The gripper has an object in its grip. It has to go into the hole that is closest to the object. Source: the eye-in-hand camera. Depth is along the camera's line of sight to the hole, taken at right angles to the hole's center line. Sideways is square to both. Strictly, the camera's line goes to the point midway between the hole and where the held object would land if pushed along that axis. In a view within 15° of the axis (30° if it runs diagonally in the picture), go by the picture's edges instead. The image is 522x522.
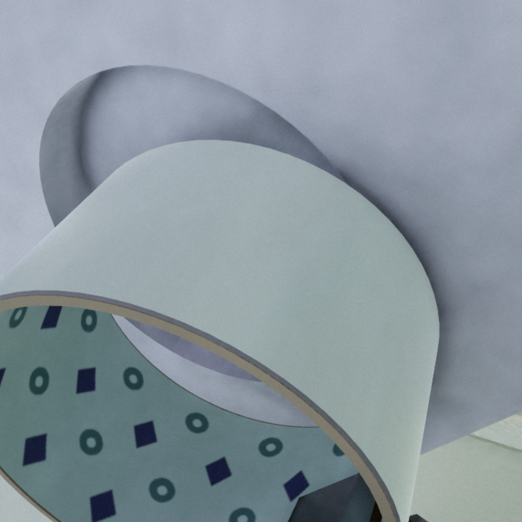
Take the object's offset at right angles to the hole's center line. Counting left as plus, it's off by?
-16.7 mm

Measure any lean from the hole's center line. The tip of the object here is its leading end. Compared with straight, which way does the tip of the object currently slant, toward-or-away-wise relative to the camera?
Away from the camera

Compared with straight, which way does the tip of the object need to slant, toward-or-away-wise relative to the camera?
Toward the camera

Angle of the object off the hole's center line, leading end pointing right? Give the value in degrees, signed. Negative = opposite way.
-3

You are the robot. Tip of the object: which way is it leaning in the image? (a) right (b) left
b
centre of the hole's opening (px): (196, 251)
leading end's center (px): (246, 309)
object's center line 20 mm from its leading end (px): (210, 376)
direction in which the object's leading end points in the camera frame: [0.34, -0.60, 0.73]
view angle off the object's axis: 47°
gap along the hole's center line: 6.4 mm
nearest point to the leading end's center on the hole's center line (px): (182, 268)
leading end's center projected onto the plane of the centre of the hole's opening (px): (259, 290)
